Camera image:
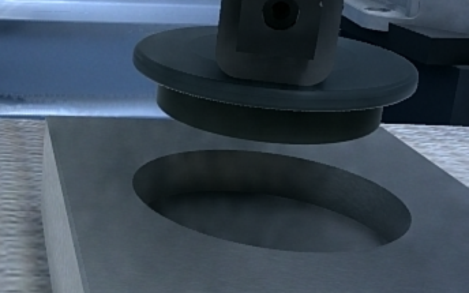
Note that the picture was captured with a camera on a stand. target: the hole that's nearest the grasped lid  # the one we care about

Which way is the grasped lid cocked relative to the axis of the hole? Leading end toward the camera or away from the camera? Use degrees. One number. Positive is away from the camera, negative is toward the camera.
1
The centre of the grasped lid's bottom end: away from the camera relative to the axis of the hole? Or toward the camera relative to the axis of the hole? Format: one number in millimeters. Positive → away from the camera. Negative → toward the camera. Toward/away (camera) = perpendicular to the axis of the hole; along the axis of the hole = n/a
-2
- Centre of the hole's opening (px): [267, 193]
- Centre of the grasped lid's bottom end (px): [264, 108]
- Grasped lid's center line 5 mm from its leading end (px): [267, 87]
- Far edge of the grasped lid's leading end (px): [269, 81]
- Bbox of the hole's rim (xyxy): [132, 149, 411, 252]
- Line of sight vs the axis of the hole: 70°
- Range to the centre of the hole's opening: 21.4 cm
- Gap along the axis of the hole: 21 mm
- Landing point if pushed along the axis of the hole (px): [253, 195]
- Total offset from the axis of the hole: 4 mm
